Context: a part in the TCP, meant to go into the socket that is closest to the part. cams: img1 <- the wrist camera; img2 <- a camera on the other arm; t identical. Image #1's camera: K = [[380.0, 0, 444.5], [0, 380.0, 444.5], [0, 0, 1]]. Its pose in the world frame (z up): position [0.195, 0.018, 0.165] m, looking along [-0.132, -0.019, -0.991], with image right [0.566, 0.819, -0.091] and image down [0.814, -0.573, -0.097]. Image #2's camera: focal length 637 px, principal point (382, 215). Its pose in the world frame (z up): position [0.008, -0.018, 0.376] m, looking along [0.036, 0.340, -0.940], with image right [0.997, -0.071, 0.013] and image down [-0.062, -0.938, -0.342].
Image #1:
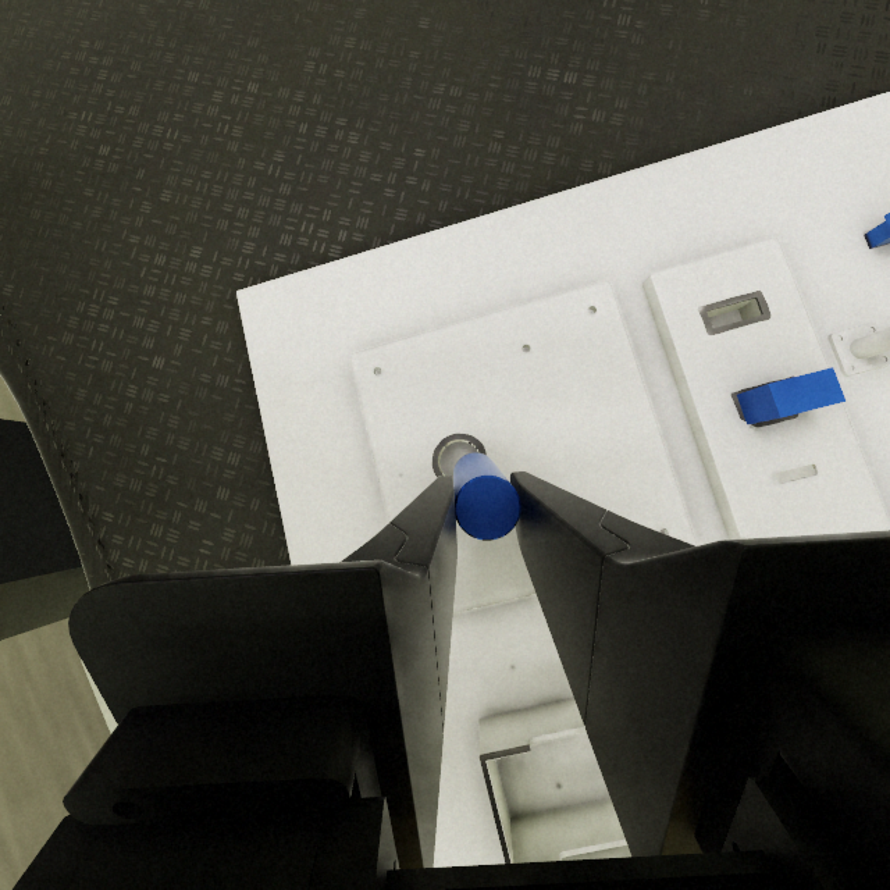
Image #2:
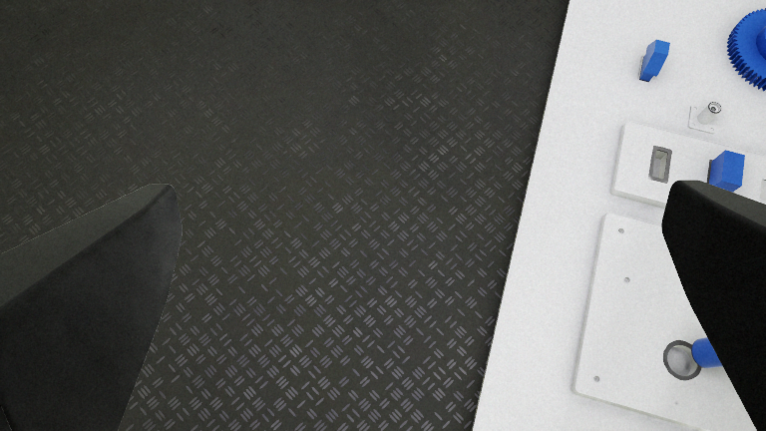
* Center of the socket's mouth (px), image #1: (459, 460)
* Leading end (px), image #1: (475, 474)
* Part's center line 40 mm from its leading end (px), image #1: (484, 499)
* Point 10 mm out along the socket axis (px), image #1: (457, 459)
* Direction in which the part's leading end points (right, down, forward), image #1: [0.02, -0.09, 1.00]
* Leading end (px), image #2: (703, 353)
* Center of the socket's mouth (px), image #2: (682, 360)
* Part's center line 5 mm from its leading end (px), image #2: (710, 352)
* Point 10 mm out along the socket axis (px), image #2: (691, 358)
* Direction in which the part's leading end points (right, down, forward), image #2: [-0.21, 0.30, 0.93]
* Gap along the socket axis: 9 mm
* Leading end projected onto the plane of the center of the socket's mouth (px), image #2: (695, 355)
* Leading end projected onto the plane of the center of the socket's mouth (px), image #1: (475, 474)
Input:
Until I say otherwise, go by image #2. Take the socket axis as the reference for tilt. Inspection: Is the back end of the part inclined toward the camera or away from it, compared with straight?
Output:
The back end is inclined 11° away from the camera.
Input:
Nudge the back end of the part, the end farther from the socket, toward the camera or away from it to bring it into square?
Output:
Toward the camera
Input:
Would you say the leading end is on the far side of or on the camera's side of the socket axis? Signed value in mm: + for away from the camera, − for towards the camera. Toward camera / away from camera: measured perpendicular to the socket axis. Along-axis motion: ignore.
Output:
+8
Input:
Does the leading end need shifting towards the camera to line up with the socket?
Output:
Yes
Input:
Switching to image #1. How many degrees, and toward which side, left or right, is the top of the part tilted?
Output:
4 degrees, right
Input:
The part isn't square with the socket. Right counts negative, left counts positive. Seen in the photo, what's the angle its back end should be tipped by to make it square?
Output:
4°
